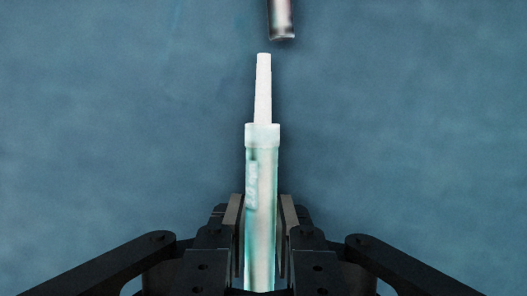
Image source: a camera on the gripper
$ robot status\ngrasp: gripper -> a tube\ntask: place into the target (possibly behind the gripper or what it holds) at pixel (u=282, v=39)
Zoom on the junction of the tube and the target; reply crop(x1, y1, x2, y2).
crop(210, 0, 330, 120)
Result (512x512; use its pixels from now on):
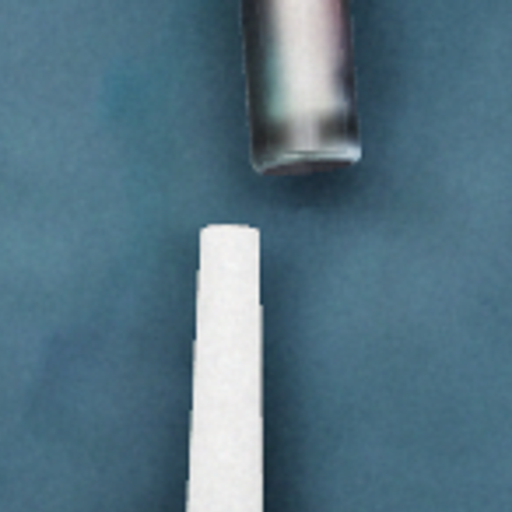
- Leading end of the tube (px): (230, 230)
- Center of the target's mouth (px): (306, 167)
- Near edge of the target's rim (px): (307, 161)
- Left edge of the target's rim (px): (260, 171)
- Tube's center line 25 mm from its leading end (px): (225, 473)
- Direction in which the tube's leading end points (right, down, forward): [0.02, -0.99, -0.14]
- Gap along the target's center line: 5.2 mm
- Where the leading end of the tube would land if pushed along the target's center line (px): (225, 178)
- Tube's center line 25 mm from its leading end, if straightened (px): (250, 472)

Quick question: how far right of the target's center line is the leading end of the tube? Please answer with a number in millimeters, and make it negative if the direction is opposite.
-8.3

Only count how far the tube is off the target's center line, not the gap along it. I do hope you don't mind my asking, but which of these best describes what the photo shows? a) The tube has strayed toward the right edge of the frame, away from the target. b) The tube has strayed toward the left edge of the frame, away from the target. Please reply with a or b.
b

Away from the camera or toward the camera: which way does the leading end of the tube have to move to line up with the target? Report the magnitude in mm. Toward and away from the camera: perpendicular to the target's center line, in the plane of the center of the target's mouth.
Hard to tell from this view: probably between 12.0 mm toward and 0.0 mm. A closer look or another angle would help.

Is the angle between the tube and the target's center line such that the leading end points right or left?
Right

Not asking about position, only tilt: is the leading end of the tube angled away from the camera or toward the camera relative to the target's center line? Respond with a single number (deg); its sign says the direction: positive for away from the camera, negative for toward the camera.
4
